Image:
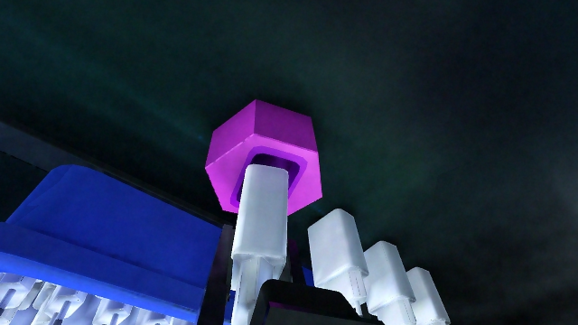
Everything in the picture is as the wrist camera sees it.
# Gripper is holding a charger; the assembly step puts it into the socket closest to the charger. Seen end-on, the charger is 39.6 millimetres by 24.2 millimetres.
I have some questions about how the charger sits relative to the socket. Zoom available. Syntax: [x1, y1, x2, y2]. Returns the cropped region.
[150, 55, 420, 325]
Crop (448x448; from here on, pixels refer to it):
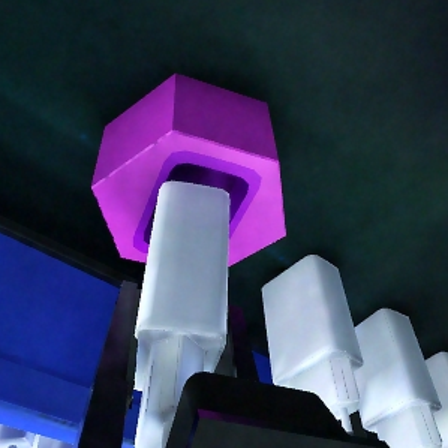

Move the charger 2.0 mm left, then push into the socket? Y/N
No. That move goes the wrong way. Swing the charger's back end 4° right and 3° toward the camera, pivoting on its leading end. Twist it 10° clockwise, as seen from its back end. Move the charger 2.0 mm right. Then guide it straight in.

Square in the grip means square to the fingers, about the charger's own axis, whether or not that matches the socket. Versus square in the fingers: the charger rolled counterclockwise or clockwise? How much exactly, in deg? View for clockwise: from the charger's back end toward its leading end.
counterclockwise, 8°

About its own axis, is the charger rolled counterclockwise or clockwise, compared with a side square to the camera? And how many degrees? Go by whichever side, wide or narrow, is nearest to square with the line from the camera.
clockwise, 5°
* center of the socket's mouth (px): [194, 213]
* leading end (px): [188, 220]
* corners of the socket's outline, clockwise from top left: [175, 158], [254, 180], [209, 259], [139, 244]
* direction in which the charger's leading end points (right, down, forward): [0.02, -0.69, 0.72]
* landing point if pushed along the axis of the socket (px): [188, 213]
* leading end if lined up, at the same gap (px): [194, 220]
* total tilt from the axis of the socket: 5°
